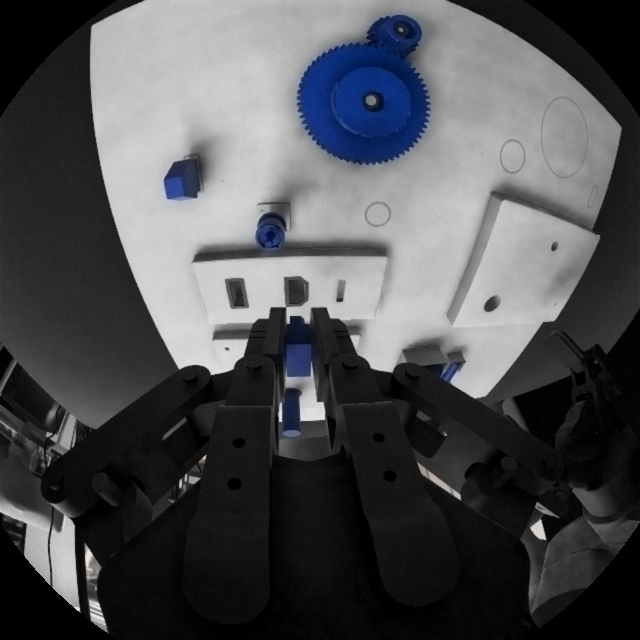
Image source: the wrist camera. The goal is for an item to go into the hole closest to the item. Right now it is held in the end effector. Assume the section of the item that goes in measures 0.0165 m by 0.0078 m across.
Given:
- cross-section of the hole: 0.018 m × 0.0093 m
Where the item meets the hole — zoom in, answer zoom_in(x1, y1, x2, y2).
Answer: zoom_in(240, 270, 380, 410)
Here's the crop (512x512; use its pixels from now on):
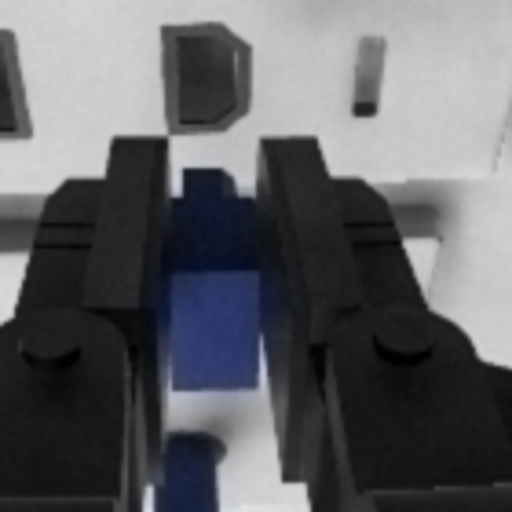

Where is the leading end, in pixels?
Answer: [208, 214]

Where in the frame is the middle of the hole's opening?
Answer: [207, 81]

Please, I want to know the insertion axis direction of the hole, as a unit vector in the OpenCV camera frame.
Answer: [-0.09, -0.68, 0.73]

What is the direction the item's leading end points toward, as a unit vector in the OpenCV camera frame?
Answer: [-0.10, -0.57, 0.81]

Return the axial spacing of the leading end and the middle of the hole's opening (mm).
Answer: 27.5 mm

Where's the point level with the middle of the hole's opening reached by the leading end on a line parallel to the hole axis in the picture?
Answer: [204, 99]

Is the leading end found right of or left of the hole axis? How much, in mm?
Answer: Left, 0.6 mm

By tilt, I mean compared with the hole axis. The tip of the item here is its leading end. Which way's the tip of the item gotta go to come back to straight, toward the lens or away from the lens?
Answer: Toward

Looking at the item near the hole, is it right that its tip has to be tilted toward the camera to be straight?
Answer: Yes

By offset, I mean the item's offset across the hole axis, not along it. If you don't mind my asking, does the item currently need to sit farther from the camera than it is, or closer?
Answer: closer

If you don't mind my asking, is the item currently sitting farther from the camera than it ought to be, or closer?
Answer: farther

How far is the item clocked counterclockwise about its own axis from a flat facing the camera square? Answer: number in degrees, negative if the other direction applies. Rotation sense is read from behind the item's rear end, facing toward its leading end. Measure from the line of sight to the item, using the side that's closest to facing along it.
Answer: -2.7
